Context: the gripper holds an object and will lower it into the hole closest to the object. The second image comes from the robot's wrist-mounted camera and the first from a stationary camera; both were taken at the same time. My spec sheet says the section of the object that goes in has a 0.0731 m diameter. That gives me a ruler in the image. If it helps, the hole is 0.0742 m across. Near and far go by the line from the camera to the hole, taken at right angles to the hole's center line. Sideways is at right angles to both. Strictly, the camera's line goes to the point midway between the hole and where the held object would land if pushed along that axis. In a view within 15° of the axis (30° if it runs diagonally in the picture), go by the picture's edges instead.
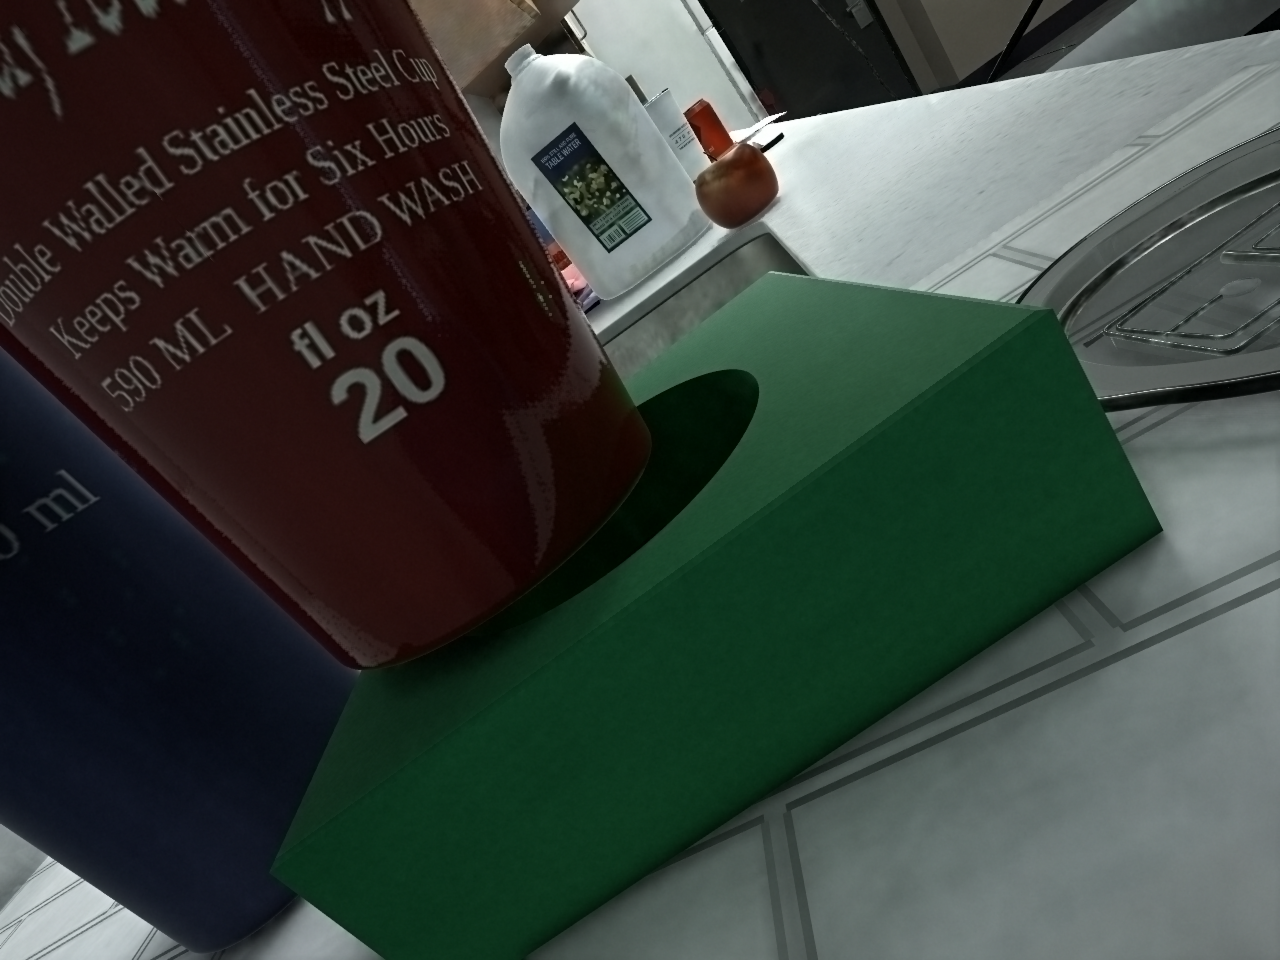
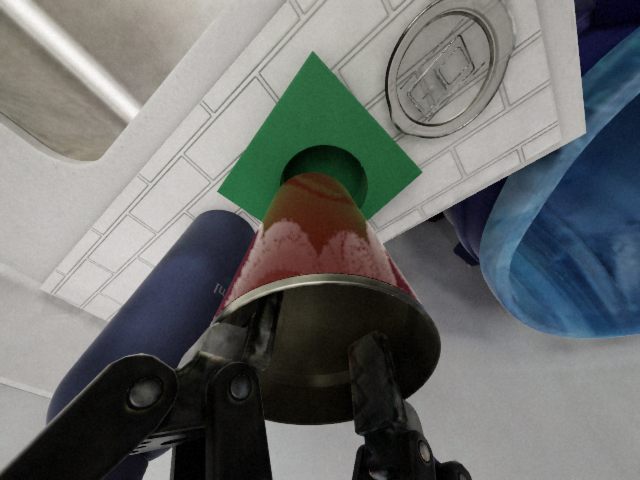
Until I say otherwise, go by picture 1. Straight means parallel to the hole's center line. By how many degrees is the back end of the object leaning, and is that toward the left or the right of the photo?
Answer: 4.7°, toward the right.

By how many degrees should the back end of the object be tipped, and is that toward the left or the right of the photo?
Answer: 4.7°, toward the left.

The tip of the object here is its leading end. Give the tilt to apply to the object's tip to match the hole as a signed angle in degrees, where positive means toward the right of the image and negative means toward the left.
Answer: +4.7°

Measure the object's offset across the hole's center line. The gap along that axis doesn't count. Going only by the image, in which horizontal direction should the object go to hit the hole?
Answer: Rightward

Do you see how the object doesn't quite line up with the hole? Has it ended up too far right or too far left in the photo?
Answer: It's ended up too far left.

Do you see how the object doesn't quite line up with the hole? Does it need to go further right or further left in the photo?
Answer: It needs to go further right.
